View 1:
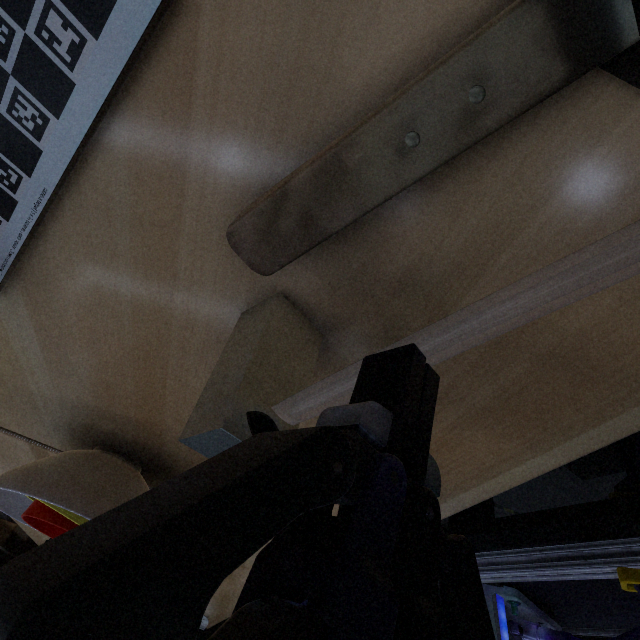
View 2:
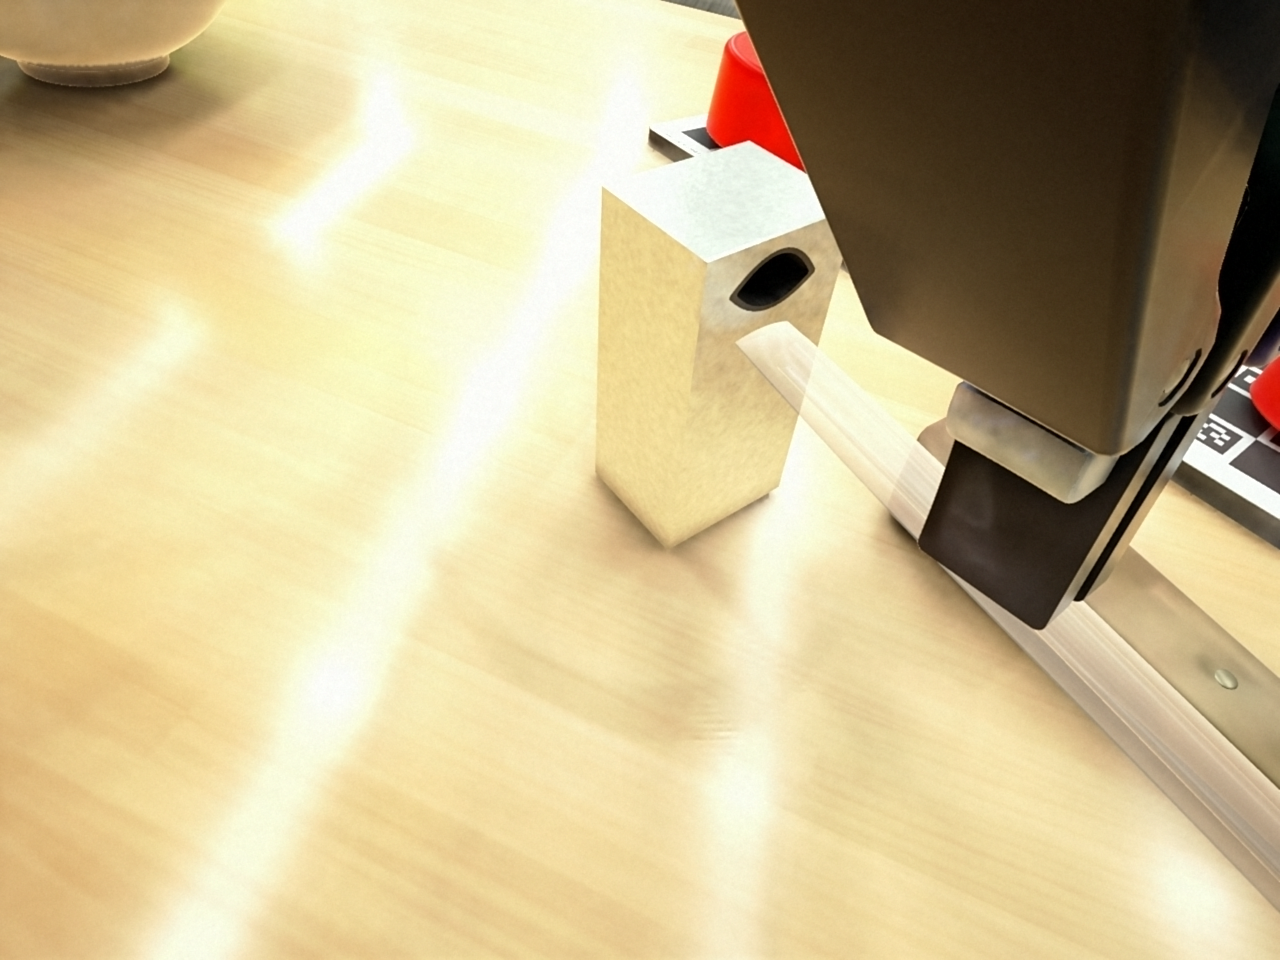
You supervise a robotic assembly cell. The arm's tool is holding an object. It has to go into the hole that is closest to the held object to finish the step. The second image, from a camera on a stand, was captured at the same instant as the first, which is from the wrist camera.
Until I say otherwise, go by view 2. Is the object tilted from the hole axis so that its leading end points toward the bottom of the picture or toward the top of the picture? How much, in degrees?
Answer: Up, 7°
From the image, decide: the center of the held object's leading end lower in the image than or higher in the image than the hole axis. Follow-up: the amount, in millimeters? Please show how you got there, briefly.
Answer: Leading end at (761, 331), hole at (774, 279)
Gap along the axis ≈ 3.2 mm
Pushed straight in, it lands at (750, 322)
Its miss has a component of 48.7 px toward the bottom of the picture
Scale that way ≈ 5.72 px/mm
Offset = 48.7 / 5.72 = 8.5 mm
Answer: Lower, 8.5 mm
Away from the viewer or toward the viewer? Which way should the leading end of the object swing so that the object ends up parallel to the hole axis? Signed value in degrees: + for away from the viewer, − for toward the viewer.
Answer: 7
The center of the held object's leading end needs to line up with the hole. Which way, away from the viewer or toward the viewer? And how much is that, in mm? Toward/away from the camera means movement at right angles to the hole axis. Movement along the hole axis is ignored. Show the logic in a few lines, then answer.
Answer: View 2: leading end at (761, 331), hole at (774, 279)
View 1: leading end at (282, 416), hole at (264, 429)
Let g be the gap along the axis, d the offset away from view 2's camera, and s the offset downward in view 2
s ≈ 8.5 mm
In view 2 it looks 3.5 mm out along the axis: 0.84 g + 0.55 d - 0.02 s = 3.5
In view 1 it looks -3.2 mm across the axis (down is positive): -0.99 d - 0.17 s = -3.2
Solving: g = 3.2 mm, d = 1.8 mm
Answer: Toward, 1.8 mm
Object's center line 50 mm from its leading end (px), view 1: (382, 369)
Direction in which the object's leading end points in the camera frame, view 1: [-0.76, 0.46, 0.46]
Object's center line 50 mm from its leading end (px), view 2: (967, 535)
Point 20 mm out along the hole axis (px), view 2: (857, 337)
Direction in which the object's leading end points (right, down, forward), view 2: [-0.58, -0.71, 0.39]
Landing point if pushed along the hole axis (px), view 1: (277, 418)
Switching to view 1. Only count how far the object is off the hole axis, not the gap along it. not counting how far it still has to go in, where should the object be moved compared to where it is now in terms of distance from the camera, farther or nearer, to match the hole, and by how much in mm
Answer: nearer, 8.1 mm
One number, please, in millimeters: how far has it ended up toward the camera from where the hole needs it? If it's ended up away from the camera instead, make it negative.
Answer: -8.1 mm
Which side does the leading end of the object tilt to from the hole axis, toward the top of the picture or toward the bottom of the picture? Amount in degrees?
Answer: Down, 8°
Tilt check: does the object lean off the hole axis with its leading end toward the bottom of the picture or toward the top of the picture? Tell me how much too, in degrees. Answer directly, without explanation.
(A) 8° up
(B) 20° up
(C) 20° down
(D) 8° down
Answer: D
